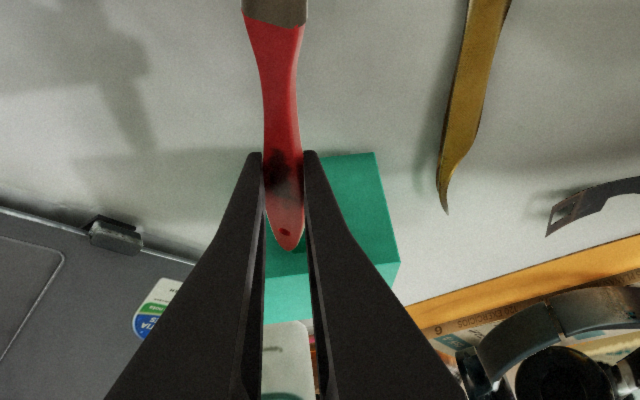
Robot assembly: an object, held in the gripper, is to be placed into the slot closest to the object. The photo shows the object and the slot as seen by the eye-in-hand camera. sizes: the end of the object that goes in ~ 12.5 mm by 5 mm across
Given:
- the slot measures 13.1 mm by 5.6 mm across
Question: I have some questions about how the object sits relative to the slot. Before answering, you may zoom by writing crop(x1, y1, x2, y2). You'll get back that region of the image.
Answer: crop(200, 170, 350, 320)
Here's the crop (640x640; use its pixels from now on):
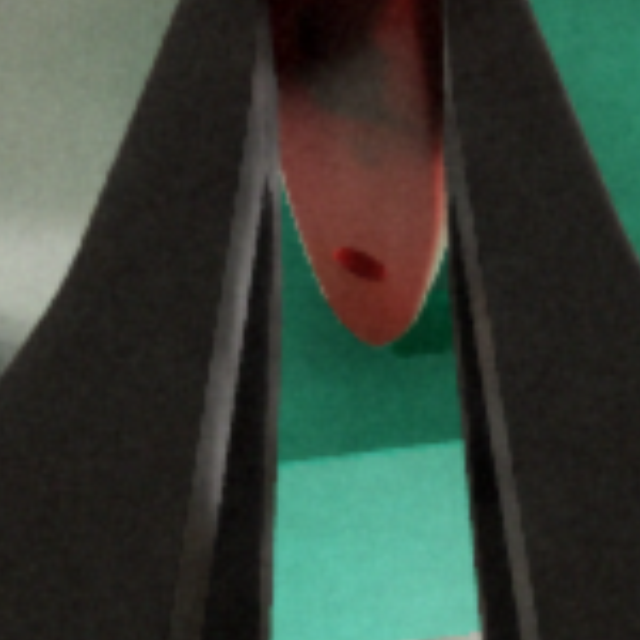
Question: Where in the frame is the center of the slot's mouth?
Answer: (466, 318)
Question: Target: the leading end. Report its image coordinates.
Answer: (379, 321)
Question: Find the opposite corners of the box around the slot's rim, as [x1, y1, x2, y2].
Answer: [382, 278, 550, 359]
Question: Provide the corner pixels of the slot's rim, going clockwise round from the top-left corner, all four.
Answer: (382, 297), (540, 278), (550, 339), (390, 359)
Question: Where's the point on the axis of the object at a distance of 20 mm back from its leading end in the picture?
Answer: (371, 200)
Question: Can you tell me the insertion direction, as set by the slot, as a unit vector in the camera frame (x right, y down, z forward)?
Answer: [-0.01, 0.51, 0.86]
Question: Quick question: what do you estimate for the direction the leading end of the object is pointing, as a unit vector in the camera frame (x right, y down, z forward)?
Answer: [-0.02, 0.51, 0.86]
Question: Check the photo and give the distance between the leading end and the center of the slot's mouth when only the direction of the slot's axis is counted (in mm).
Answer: 2
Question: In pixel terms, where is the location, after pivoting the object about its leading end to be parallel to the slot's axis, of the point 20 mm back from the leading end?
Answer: (368, 201)
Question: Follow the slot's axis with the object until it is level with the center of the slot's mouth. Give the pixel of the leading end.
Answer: (380, 332)
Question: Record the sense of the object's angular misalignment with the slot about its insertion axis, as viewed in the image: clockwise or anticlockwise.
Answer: clockwise
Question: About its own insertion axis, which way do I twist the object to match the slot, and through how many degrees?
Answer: Counterclockwise, through 29 degrees.
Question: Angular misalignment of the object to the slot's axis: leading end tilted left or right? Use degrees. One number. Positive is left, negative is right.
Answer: +1
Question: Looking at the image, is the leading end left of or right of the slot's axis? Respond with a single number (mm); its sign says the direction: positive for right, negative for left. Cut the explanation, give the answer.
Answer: -7
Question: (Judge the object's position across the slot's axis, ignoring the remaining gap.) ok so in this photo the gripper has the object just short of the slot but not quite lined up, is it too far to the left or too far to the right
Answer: too far to the left
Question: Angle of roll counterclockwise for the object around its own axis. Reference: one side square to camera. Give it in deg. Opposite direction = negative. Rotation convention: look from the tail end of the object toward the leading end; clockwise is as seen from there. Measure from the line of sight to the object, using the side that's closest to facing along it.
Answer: -26
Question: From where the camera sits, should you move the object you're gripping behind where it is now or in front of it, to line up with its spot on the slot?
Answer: Behind
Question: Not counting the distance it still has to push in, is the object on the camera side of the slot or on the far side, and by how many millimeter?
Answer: On the camera side, 1 mm.
